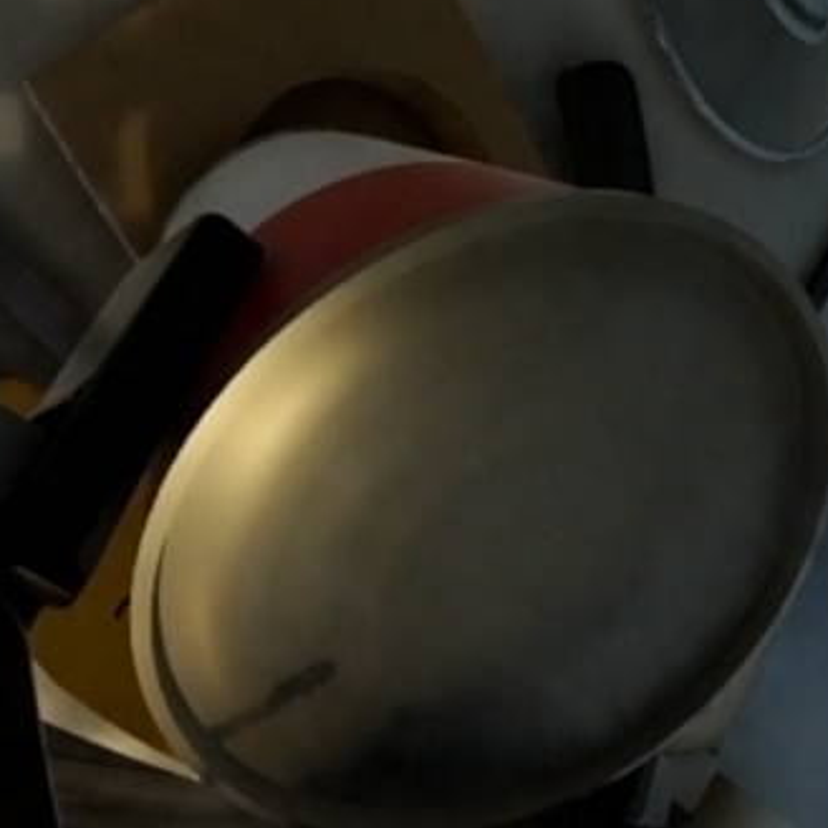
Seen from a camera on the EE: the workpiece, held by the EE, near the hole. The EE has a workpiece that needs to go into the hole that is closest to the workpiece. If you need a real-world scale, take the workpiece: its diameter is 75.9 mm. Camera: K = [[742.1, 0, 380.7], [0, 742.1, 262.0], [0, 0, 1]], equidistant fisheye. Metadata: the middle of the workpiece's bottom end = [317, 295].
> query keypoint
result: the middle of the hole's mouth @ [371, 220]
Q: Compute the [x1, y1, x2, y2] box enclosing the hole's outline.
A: [219, 66, 500, 372]
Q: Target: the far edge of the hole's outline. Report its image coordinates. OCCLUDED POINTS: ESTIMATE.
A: [497, 249]
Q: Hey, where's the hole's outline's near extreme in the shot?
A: [222, 187]
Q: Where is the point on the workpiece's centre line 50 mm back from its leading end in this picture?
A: [377, 375]
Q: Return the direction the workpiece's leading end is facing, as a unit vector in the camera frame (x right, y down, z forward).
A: [-0.27, -0.22, 0.94]
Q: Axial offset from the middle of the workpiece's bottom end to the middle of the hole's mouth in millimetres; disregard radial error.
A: 11.6 mm
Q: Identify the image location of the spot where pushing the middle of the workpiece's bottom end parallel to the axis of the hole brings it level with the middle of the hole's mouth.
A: [301, 289]
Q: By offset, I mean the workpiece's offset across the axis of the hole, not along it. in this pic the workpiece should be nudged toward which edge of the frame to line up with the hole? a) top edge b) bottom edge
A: a
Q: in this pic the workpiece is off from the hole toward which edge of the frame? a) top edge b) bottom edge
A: b
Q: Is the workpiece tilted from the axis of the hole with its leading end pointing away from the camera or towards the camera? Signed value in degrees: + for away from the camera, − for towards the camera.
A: 7
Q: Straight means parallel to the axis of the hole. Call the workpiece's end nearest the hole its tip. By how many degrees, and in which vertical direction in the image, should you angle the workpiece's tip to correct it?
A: 9° down
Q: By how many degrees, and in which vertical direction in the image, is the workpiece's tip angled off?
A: 9° up
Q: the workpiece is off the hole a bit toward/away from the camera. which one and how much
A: toward, 14.6 mm
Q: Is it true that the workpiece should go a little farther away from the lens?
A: Yes
